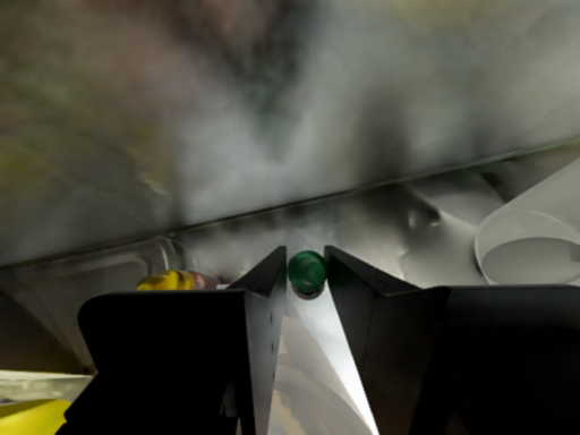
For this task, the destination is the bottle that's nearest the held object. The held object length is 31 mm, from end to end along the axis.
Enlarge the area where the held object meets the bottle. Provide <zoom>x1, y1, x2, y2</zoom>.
<zoom>250, 220, 370, 340</zoom>
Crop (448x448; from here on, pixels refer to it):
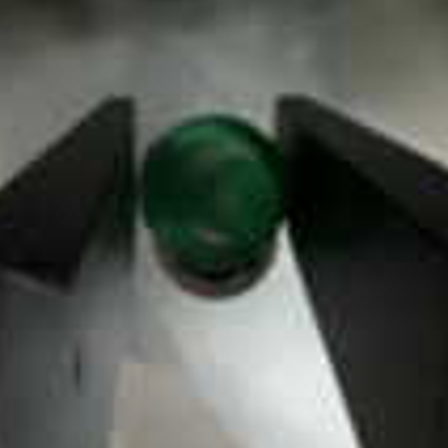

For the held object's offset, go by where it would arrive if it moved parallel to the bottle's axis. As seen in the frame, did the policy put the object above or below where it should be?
Above

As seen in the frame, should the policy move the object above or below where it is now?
Below

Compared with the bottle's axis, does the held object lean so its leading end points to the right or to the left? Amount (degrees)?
Left, 7°

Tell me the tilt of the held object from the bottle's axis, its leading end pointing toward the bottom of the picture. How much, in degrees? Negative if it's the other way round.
-7

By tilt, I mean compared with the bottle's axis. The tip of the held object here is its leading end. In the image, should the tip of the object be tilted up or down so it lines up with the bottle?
down

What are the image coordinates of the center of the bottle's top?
(214, 228)

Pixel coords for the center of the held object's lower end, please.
(203, 185)

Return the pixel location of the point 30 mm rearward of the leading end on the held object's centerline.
(227, 194)

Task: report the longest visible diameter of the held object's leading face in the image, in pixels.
141 px

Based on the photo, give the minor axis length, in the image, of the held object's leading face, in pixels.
135 px

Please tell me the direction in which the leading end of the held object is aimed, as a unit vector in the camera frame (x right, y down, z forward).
[-0.01, 0.22, 0.97]

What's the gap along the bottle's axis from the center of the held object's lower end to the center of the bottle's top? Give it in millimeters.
Can't tell exactly when looking along the axis: about 4 to 17 mm. A side view would help.

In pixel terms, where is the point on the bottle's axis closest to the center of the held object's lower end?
(213, 226)

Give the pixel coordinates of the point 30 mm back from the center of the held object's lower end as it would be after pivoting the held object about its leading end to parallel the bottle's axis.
(191, 161)
